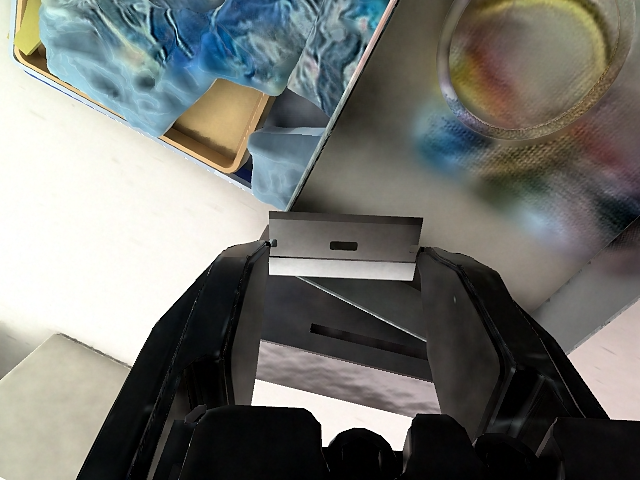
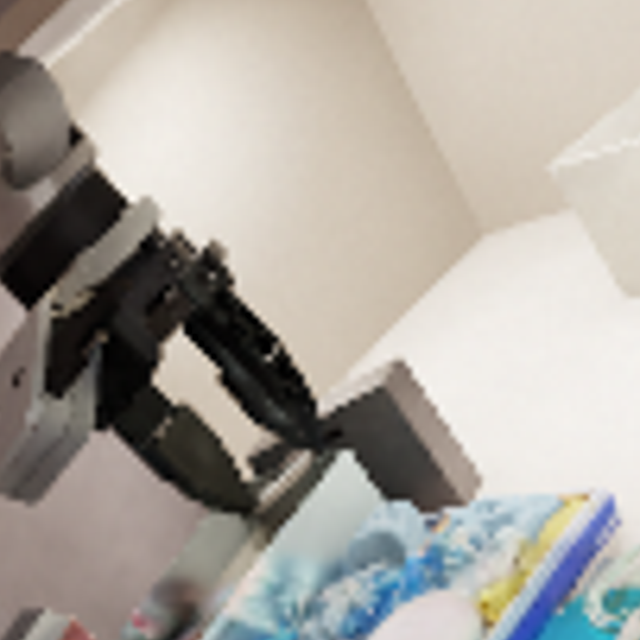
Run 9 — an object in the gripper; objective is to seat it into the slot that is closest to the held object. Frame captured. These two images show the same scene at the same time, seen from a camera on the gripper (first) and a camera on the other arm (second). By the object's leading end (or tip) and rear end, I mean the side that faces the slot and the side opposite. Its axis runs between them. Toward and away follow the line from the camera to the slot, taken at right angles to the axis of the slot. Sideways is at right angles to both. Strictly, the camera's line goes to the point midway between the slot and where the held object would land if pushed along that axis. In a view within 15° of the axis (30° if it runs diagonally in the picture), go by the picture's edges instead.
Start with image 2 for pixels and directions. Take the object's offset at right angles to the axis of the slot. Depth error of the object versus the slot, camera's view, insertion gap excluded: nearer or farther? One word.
nearer
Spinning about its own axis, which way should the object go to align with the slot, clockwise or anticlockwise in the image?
It should go clockwise.
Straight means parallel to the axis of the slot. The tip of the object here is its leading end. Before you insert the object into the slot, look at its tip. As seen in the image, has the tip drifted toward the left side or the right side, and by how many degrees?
The left side, 3 degrees
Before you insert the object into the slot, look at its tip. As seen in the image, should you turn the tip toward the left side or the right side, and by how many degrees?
The right side, 3 degrees
